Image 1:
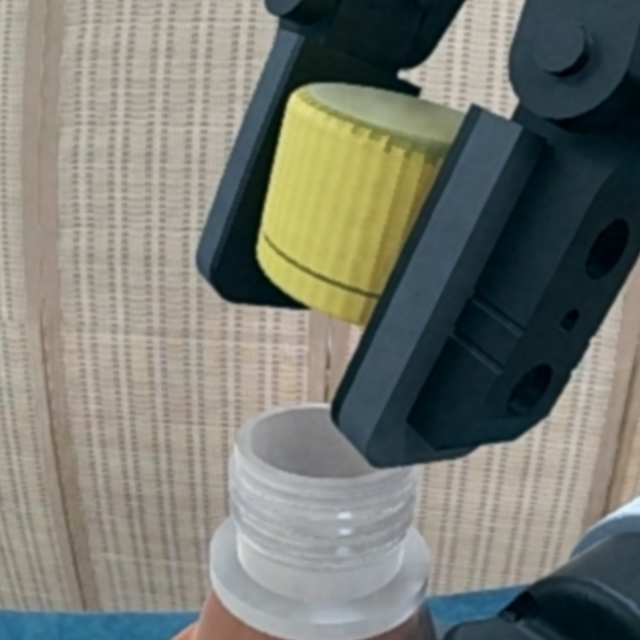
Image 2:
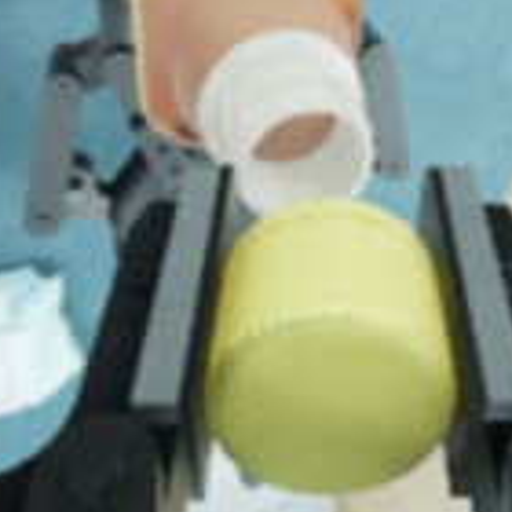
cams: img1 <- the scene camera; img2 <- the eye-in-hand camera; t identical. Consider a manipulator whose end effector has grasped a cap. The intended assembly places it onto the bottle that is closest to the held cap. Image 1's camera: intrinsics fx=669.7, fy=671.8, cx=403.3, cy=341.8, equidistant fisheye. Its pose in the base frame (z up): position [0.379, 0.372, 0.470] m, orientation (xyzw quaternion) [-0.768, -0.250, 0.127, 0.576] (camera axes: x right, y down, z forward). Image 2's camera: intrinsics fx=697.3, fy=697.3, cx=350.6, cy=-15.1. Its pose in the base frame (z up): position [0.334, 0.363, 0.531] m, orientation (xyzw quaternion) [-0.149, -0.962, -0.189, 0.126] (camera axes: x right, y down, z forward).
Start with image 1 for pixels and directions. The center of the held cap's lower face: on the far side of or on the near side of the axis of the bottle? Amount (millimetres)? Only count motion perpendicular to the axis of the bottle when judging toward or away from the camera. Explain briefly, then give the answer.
Image 1: leading end at (375, 274), bottle at (325, 439)
Image 2: leading end at (329, 283), bottle at (307, 166)
Let g be the gap along the axis, d the offset away from image 1's camera, and s the offset to the right in image 1
s ≈ 5.1 mm
In image 1 it looks 21.1 mm out along the axis: 0.9 g + 0.45 d - 0.01 s = 21.1
In image 2 it looks -3.9 mm across the axis (right is positive): 0.52 d - 0.85 s = -3.9
Solving: g = 23.1 mm, d = 0.8 mm
Answer: Far side, 0.8 mm
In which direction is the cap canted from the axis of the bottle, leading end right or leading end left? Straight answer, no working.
Left
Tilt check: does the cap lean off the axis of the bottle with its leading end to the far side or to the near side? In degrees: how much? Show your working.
If it were straight, the cap would be seen about 78° from end-on
It's seen about 67° from end-on
Its tail end leans 78 - 67 = 11° to the near side, so its leading end points to the far side
Answer: Far side, 11°
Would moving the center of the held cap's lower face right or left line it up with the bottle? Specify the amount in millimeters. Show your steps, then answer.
Leading end at (375, 274), bottle at (325, 439)
Gap along the axis ≈ 23.3 mm
Pushed straight on, it lands at (362, 439)
Its miss has a component of 36.5 px right
Scale that way ≈ 7.21 px/mm
Offset = 36.5 / 7.21 = 5.1 mm
Answer: Left, 5.1 mm
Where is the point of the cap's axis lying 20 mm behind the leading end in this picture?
(416, 125)
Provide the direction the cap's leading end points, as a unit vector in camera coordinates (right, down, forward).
[-0.26, 0.84, 0.47]
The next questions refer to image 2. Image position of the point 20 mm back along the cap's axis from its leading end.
(331, 405)
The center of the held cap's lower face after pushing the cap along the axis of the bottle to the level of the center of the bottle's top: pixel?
(293, 190)
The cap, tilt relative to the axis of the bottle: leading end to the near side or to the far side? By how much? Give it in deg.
Far side, 5°
